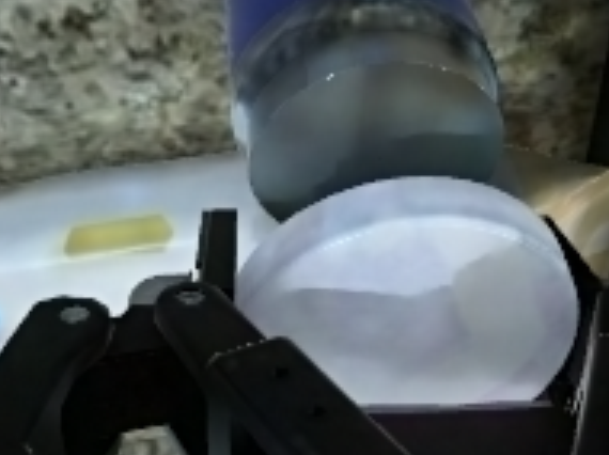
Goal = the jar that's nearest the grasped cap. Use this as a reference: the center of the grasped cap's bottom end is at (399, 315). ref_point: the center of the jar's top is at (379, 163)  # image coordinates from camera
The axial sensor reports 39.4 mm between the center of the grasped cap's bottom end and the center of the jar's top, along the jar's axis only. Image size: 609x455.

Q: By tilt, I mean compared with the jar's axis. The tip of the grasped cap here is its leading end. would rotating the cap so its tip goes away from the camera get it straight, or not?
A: no

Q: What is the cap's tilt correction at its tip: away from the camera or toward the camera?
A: The tip needs 12° toward the camera.

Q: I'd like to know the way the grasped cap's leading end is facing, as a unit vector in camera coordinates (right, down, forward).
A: [-0.02, -0.63, 0.77]

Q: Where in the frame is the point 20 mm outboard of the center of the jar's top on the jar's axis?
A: (395, 233)

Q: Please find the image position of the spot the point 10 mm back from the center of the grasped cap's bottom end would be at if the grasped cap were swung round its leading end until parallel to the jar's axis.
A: (408, 360)

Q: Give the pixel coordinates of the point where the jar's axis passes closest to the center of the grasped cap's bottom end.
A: (413, 312)

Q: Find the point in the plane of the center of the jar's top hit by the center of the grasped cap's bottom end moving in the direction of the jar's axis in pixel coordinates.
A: (367, 166)

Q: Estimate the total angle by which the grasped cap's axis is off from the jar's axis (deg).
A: 12
